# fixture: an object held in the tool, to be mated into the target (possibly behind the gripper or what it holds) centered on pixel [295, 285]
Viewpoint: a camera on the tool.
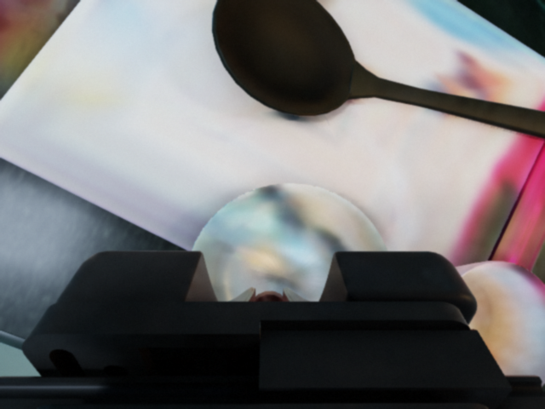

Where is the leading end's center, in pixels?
(268, 310)
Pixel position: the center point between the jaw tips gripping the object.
(268, 294)
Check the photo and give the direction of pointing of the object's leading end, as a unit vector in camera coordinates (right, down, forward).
[-0.14, 0.09, 0.99]
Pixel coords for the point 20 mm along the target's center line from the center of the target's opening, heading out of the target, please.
(304, 293)
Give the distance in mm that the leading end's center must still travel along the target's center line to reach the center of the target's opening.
3.1 mm
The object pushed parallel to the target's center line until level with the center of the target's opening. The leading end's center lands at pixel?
(267, 308)
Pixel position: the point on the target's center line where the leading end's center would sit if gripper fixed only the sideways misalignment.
(296, 286)
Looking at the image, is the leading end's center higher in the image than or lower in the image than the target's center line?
Lower
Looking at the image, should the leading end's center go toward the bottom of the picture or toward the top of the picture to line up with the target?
Up
